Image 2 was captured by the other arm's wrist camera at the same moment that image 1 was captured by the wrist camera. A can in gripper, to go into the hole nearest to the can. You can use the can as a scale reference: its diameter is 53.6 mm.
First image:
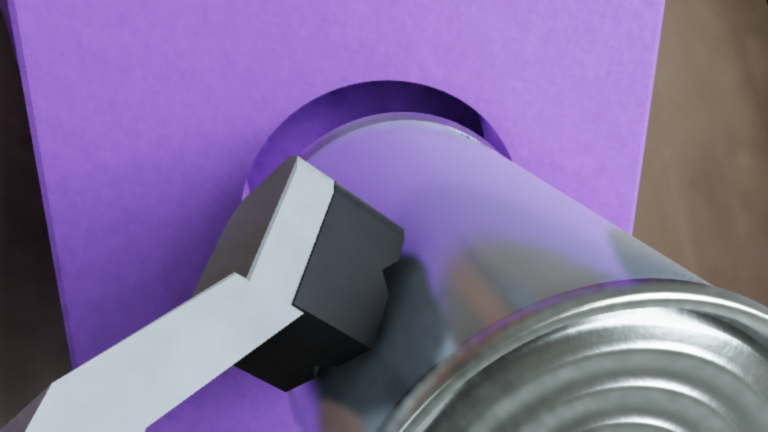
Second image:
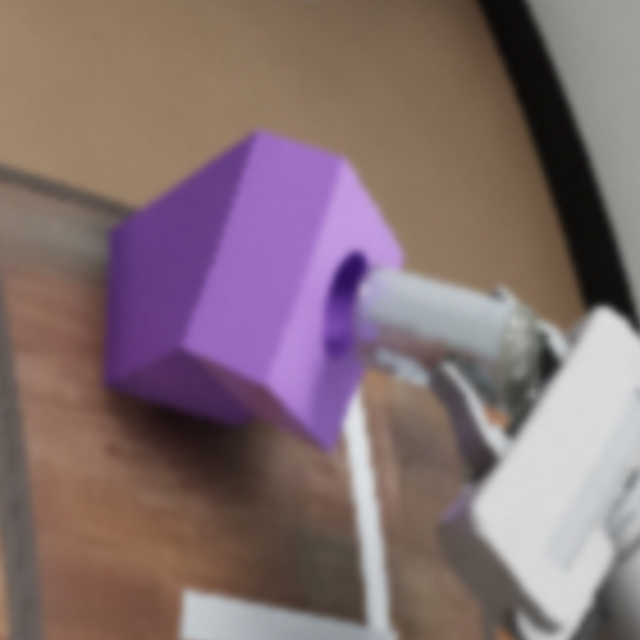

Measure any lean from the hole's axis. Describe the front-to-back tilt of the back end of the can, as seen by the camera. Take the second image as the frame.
Leaning toward the camera
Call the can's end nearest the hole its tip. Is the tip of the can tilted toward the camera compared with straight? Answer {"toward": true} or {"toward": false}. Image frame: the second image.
{"toward": false}
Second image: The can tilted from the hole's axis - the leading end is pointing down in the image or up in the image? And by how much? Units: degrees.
down, 7.2°
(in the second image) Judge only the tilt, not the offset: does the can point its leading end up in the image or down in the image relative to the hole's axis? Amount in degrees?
down, 7.2°
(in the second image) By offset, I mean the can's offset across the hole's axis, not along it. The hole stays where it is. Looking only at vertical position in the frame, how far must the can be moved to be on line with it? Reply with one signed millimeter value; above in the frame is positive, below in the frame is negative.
-0.7 mm
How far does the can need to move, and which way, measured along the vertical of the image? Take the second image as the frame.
0.7 mm toward the bottom
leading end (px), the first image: (396, 250)
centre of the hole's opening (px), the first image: (382, 217)
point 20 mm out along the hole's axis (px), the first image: (395, 260)
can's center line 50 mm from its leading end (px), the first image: (481, 370)
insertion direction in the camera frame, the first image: [-0.12, -0.41, 0.91]
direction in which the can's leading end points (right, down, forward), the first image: [-0.22, -0.28, 0.93]
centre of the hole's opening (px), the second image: (346, 306)
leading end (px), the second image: (373, 316)
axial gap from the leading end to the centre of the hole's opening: 16.8 mm
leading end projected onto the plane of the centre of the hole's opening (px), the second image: (346, 304)
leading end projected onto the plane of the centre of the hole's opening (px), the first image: (385, 214)
